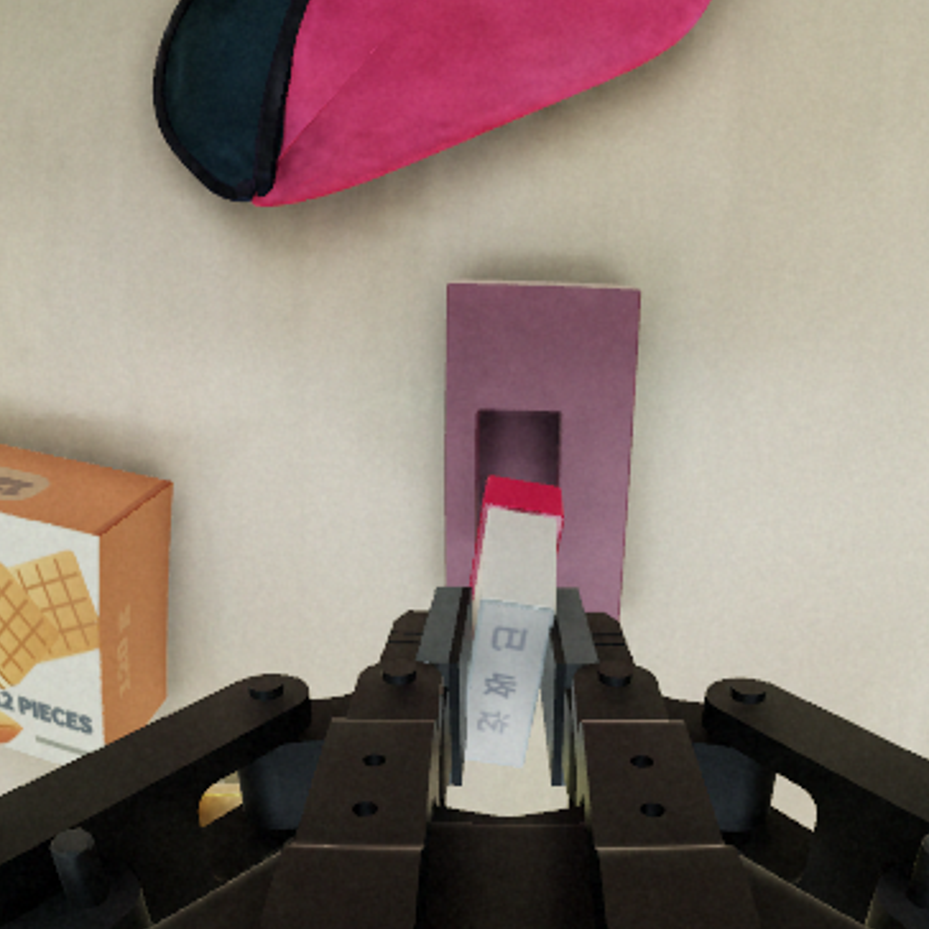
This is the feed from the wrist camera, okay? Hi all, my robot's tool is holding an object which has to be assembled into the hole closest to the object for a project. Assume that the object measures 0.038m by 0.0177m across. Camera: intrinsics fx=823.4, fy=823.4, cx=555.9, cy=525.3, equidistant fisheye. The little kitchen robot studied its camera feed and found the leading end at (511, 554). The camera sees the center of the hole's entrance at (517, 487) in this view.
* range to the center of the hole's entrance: 23.0 cm
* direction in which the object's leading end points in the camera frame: [-0.03, -0.32, 0.95]
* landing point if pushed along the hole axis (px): (514, 511)
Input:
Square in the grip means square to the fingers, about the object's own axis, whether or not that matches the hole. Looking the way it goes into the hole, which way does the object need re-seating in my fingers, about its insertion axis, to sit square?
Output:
Counterclockwise
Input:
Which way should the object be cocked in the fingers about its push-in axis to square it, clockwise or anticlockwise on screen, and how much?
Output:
anticlockwise, 9°
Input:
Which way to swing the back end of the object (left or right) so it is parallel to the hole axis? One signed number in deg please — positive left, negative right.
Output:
0
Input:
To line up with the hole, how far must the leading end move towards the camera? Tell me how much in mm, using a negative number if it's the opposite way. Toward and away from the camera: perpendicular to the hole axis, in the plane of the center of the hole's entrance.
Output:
7.2
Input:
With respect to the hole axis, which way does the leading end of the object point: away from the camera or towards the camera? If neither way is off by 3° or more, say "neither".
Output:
neither
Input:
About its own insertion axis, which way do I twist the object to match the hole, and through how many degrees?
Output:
Counterclockwise, through 8 degrees.
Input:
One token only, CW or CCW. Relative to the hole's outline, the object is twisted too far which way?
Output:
CW
